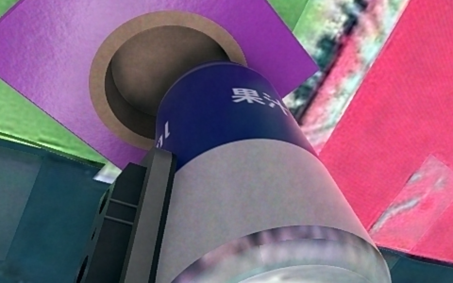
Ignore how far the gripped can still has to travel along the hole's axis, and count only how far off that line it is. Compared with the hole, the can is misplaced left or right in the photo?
Right
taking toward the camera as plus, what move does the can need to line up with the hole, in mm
+13.7 mm
